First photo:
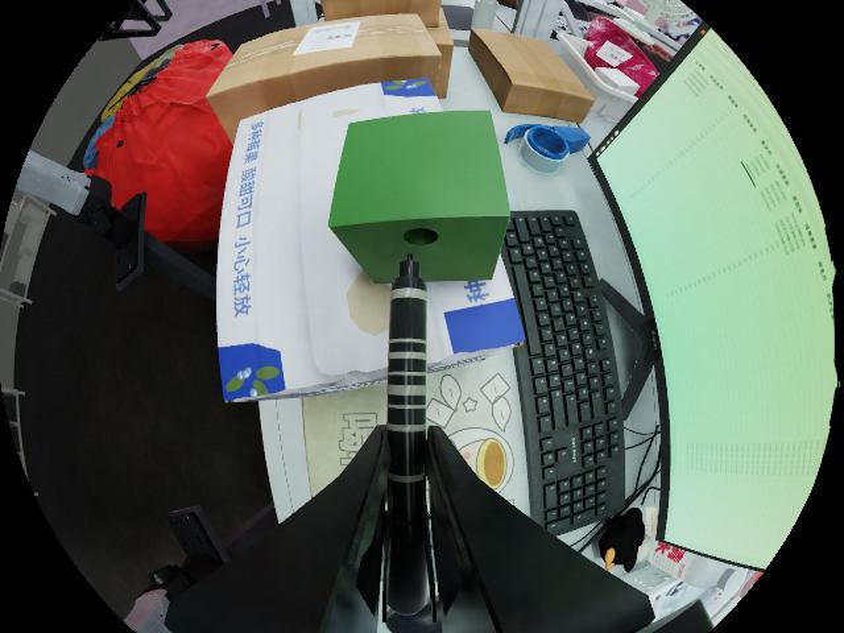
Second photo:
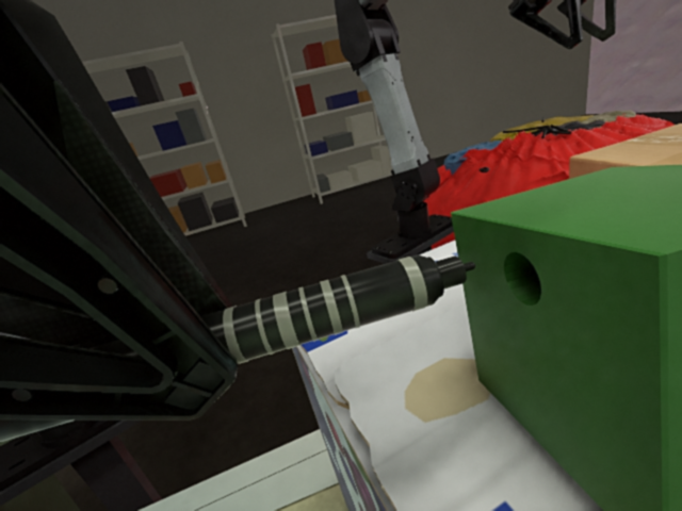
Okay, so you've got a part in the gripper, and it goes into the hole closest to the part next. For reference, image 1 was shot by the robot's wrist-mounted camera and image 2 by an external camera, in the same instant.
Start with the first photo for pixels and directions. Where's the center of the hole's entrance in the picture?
[420, 237]
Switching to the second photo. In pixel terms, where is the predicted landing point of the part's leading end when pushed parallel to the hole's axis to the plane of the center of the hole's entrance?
[510, 254]
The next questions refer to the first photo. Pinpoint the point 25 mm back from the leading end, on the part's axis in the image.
[408, 323]
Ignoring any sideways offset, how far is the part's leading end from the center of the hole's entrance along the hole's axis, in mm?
9.4 mm
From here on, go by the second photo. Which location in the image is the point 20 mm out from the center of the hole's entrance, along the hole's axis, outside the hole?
[443, 302]
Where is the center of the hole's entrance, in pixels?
[521, 278]
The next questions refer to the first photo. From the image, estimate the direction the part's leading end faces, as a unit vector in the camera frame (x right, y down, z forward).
[0.01, -0.97, 0.23]
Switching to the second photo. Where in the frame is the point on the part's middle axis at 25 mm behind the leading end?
[376, 293]
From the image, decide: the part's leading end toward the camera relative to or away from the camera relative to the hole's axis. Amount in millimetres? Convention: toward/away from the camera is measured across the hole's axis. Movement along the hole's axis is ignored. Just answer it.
0.5 mm away
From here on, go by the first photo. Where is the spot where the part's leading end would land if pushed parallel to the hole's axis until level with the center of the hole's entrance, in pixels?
[410, 230]
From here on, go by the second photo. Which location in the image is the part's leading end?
[474, 264]
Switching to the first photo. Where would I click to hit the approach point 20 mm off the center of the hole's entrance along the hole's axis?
[420, 286]
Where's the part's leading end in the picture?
[410, 253]
